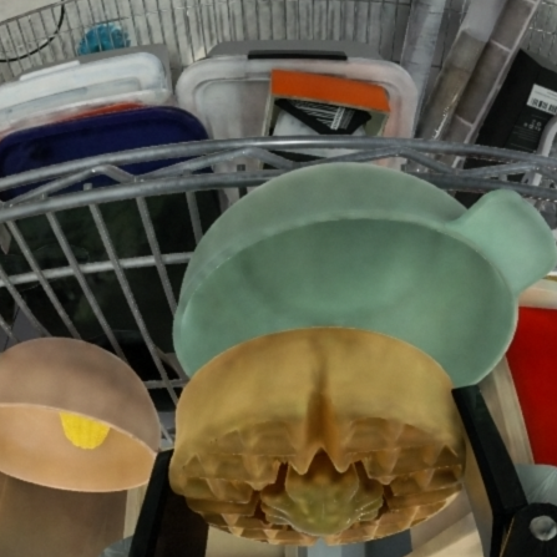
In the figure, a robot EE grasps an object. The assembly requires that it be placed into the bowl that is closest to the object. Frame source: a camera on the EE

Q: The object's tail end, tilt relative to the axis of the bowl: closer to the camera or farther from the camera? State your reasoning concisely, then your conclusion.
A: Leading end at (317, 422)
30 mm back along its center line: (322, 528)
If it were straight, that would be at (324, 534)
The difference has a component of 4.7 px closer to the camera
At about 0.98 px/mm, that's 4.7 / 0.98 = 4.8 mm
Its tail end leans asin(4.8 / 30) = 9° that way, so its leading end points farther from the camera
Final answer: closer
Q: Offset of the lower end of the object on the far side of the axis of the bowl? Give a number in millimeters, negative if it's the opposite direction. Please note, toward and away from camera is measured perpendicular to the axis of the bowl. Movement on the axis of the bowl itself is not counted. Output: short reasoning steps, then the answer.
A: Leading end at (317, 422), bowl at (347, 351)
Gap along the axis ≈ 37.0 mm
Pushed straight in, it lands at (310, 314)
Its miss has a component of 39.4 px closer to the camera
Scale that way ≈ 1.87 px/mm
Offset = 39.4 / 1.87 = 21.1 mm
Final answer: -21.1
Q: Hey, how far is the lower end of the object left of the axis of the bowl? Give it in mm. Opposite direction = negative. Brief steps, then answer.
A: Leading end at (317, 422), bowl at (347, 351)
Gap along the axis ≈ 37.0 mm
Pushed straight in, it lands at (310, 314)
Its miss has a component of 33.7 px left
Scale that way ≈ 3.09 px/mm
Offset = 33.7 / 3.09 = 10.9 mm
Final answer: 10.9
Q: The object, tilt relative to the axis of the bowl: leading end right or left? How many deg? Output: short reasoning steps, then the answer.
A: Leading end at (317, 422)
30 mm back along its center line: (322, 528)
If it were straight, that would be at (324, 534)
The difference has a component of 0.2 px left
At about 4.25 px/mm, that's 0.2 / 4.25 = 0.0 mm
Its tail end leans asin(0.0 / 30) = 0° that way
Final answer: 0 degrees
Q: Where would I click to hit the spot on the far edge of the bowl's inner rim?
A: (350, 424)
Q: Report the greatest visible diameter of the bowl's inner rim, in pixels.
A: 331
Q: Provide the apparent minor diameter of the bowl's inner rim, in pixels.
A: 202
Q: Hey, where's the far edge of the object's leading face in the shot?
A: (327, 486)
